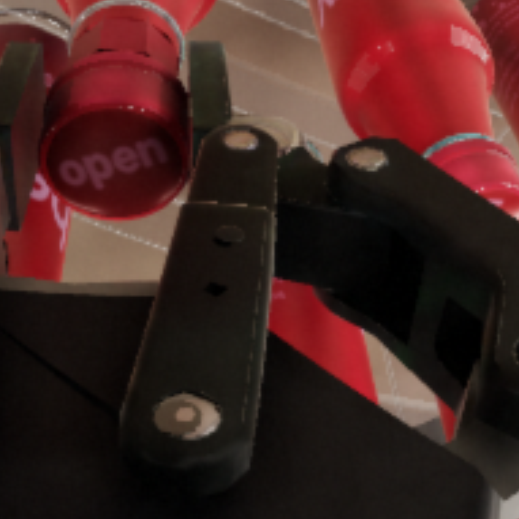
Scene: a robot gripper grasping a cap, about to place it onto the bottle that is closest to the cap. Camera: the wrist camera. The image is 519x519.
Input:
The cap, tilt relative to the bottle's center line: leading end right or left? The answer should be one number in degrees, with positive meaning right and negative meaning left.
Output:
-1
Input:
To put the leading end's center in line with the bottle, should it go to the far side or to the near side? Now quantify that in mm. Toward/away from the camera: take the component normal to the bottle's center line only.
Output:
Near side, 0.6 mm
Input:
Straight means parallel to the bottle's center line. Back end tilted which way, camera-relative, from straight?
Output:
Toward the camera.
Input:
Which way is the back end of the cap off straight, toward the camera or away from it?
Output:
Toward the camera, by 5°.
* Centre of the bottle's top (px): (119, 96)
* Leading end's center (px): (118, 115)
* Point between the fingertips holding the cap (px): (121, 92)
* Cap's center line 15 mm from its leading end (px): (114, 158)
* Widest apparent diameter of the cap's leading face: 148 px
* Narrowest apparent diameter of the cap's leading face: 123 px
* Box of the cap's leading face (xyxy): [44, 50, 192, 174]
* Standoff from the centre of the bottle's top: 5.7 mm
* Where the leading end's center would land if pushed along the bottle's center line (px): (120, 99)
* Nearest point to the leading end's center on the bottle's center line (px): (118, 112)
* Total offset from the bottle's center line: 0.7 mm
